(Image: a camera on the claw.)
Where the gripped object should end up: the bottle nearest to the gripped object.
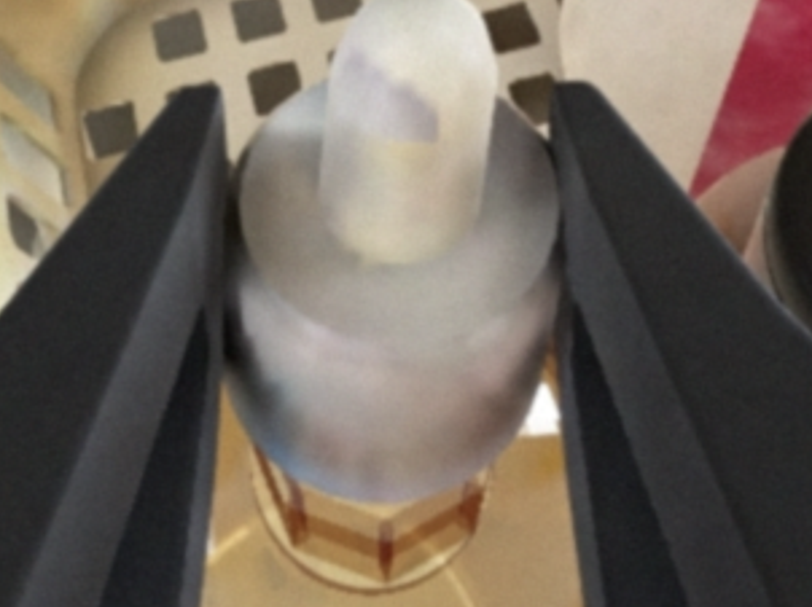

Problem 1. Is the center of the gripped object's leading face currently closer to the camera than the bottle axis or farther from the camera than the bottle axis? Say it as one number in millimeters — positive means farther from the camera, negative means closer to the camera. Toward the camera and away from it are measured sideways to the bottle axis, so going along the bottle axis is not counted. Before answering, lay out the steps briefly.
Bottom at (383, 332), bottle at (376, 390)
Gap along the axis ≈ 3.2 mm
Pushed straight on, it lands at (382, 347)
Its miss has a component of 43.3 px farther from the camera
Scale that way ≈ 14.01 px/mm
Offset = 43.3 / 14.01 = 3.1 mm
=> 3.1
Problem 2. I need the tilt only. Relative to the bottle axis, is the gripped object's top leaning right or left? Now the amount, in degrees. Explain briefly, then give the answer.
Bottom at (383, 332)
30 mm back along its center line: (384, 70)
If it were straight, that would be at (385, 157)
The difference has a component of 1.4 px left
At about 16.29 px/mm, that's 1.4 / 16.29 = 0.1 mm
Its top leans asin(0.1 / 30) = 0° that way
=> 0°
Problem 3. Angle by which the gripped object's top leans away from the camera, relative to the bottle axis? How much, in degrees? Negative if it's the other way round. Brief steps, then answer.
Bottom at (383, 332)
30 mm back along its center line: (384, 70)
If it were straight, that would be at (385, 157)
The difference has a component of 91.5 px farther from the camera
At about 15.32 px/mm, that's 91.5 / 15.32 = 6.0 mm
Its top leans asin(6.0 / 30) = 12° that way, so its bottom points closer to the camera
=> 12
